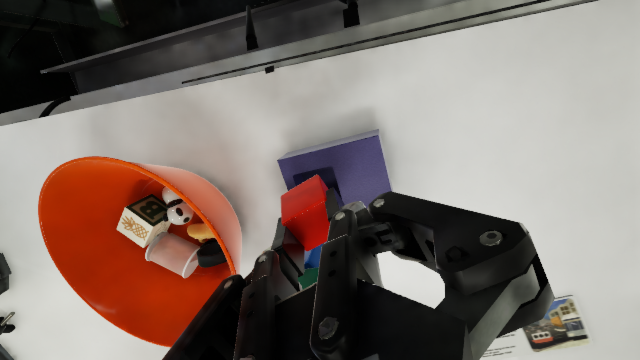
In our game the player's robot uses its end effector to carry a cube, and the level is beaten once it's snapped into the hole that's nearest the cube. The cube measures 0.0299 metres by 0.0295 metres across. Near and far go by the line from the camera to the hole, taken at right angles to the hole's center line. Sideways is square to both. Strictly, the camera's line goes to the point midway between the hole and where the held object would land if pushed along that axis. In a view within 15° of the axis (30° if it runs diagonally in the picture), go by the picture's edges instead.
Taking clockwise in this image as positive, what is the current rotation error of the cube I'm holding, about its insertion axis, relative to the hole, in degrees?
-12.4°

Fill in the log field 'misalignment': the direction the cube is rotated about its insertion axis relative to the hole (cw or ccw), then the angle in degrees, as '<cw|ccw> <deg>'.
ccw 12.4

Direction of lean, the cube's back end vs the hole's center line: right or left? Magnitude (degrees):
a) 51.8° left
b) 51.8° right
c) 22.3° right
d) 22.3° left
c

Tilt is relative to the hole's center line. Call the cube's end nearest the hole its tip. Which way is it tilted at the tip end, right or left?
left

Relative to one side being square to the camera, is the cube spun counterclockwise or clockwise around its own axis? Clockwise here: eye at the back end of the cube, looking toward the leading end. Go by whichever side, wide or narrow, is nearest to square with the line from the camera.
counterclockwise
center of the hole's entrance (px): [317, 189]
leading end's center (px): [309, 199]
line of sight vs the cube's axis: 34.3°
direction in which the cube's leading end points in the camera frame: [-0.14, -0.49, 0.86]
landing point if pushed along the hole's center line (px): [315, 190]
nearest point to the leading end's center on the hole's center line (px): [312, 199]
